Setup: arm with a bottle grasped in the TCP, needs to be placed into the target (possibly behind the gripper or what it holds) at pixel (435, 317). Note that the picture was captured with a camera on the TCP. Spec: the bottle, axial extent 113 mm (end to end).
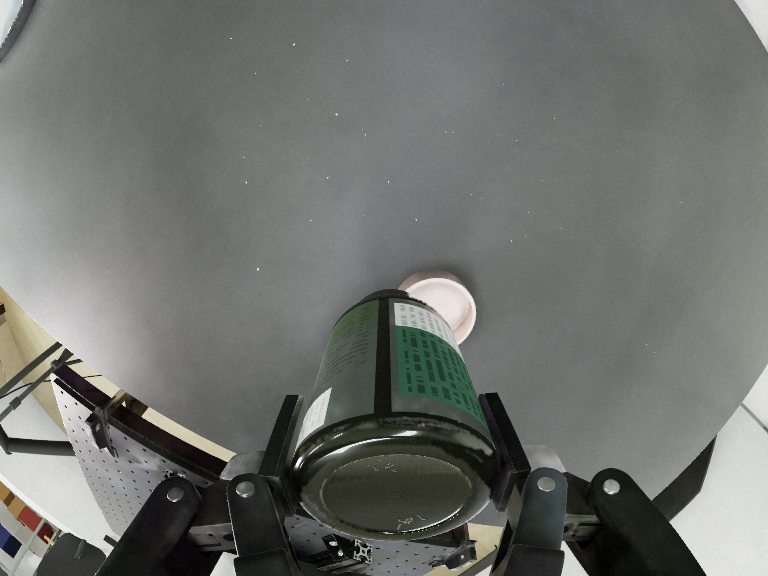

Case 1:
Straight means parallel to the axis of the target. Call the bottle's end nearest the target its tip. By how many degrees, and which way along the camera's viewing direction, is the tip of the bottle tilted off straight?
2° away from the camera
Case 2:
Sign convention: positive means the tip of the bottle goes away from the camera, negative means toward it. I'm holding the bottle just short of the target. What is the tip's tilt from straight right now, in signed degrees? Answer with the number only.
2
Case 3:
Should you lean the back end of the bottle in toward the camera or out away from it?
away
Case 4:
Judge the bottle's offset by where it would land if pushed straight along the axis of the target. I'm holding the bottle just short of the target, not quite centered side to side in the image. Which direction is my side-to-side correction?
Rightward.
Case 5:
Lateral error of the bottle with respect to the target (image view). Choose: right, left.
Left
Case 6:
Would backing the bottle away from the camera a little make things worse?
No
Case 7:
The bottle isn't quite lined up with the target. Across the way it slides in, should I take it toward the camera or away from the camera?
away
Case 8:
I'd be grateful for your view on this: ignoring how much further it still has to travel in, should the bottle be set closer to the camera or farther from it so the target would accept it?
farther
